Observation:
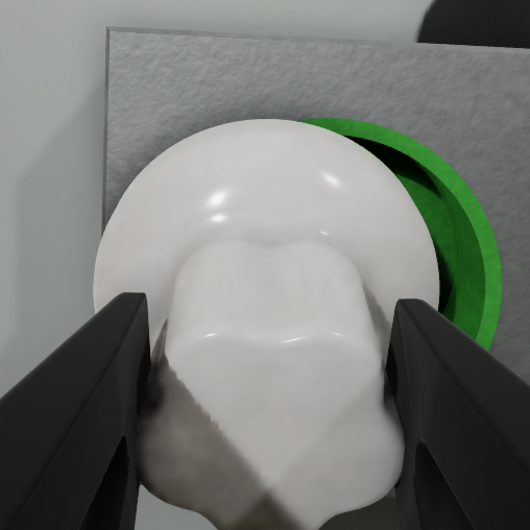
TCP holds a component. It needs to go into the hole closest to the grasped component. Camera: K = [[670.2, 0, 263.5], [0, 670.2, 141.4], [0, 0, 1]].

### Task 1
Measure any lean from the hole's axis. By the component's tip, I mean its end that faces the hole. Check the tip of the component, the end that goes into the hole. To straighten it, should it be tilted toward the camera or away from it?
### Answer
Away from it
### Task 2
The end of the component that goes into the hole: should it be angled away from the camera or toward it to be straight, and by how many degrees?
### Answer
Away from the camera, 10°
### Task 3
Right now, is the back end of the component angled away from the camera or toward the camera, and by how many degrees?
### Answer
Away from the camera, 10 degrees
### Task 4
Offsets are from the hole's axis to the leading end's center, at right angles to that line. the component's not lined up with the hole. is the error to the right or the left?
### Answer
to the left
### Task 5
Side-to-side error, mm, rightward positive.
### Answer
-9.0 mm
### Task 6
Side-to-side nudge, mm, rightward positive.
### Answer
9.0 mm
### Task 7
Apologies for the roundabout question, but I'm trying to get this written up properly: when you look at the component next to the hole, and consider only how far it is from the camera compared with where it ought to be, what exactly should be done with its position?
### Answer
Move it farther from the camera
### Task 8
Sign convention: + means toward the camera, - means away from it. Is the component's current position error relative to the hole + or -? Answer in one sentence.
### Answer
The error is +.
